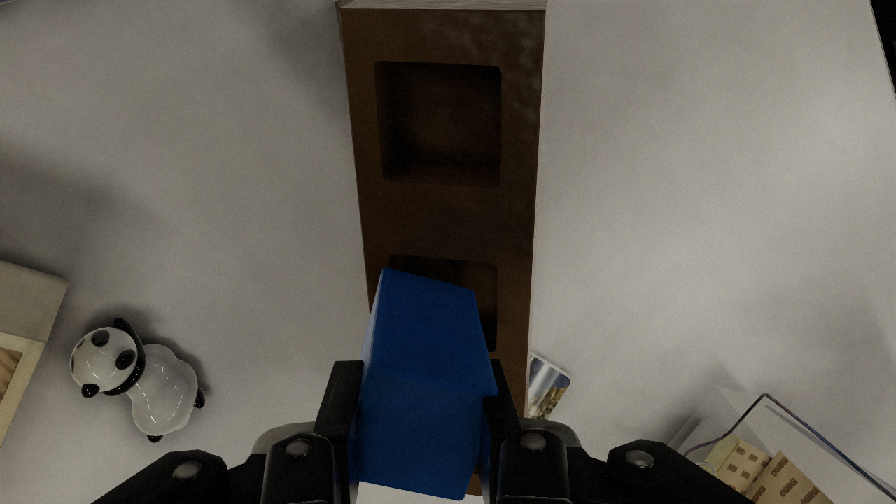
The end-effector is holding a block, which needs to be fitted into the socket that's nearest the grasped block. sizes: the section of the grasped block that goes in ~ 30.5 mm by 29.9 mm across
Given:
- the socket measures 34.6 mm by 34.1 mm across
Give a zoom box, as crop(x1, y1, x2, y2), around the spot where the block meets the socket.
crop(300, 134, 670, 504)
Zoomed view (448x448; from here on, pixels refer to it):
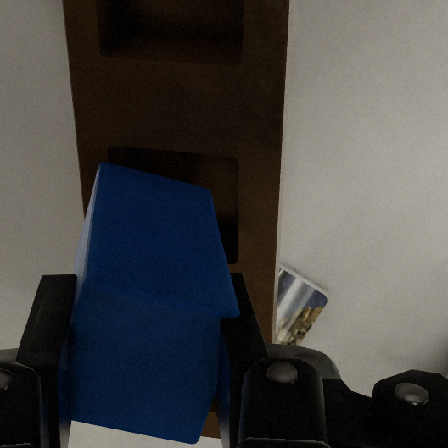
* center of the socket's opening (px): (174, 207)
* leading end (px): (142, 227)
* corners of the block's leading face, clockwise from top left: (99, 160), (214, 187), (182, 289), (72, 265)
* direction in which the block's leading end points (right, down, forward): [-0.04, -0.33, 0.94]
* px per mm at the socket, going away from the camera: 3.1
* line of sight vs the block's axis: 25.2°
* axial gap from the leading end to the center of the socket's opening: 7 mm
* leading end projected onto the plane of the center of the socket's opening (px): (147, 212)

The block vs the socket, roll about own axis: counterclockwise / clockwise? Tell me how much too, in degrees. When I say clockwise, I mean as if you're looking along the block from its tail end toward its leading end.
clockwise, 15.9°

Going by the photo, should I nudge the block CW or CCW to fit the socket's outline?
Nudge it 15.9° CCW.

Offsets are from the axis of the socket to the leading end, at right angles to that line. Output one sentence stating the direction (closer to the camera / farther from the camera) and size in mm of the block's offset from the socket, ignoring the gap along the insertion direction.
The block is 4 mm farther from the camera.

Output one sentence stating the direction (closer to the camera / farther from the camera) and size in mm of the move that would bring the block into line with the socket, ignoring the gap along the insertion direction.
Move it 4 mm closer to the camera.

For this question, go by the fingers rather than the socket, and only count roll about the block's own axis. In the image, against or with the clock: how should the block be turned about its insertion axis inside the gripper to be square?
against the clock

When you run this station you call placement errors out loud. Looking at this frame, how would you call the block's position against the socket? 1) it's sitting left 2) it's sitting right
1

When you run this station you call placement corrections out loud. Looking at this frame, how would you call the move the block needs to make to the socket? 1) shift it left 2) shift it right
2

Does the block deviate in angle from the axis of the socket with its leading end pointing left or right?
left

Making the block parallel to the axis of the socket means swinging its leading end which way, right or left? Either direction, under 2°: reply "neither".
right

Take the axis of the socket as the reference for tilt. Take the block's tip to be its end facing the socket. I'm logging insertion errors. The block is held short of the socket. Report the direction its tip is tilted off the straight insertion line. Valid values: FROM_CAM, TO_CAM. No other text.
FROM_CAM

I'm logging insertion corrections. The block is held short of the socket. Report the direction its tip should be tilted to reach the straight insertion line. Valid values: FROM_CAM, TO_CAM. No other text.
TO_CAM
